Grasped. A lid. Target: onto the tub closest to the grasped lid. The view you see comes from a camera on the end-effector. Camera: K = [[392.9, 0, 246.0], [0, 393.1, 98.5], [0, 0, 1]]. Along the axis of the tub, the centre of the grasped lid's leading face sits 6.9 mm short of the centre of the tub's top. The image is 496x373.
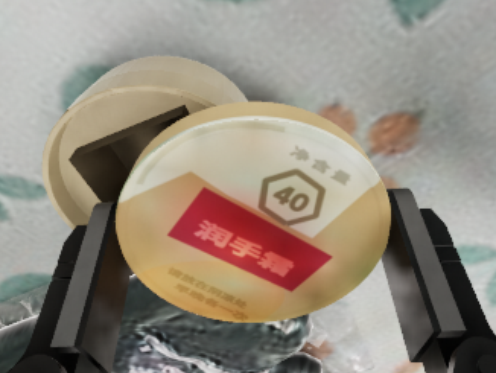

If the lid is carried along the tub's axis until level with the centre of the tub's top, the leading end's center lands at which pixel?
(252, 196)
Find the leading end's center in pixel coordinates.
(252, 212)
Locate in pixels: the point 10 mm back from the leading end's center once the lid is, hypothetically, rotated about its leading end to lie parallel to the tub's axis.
(253, 237)
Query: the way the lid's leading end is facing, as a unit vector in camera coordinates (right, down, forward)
[0.00, -0.46, 0.89]
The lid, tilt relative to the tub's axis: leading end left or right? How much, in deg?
0 degrees
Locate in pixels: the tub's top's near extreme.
(162, 84)
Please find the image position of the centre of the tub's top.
(155, 186)
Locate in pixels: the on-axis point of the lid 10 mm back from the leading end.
(253, 238)
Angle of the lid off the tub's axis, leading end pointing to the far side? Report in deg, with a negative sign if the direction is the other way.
-1
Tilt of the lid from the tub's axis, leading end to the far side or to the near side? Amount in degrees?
near side, 1 degree
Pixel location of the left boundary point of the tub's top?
(40, 173)
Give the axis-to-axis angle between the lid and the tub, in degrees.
1 degree
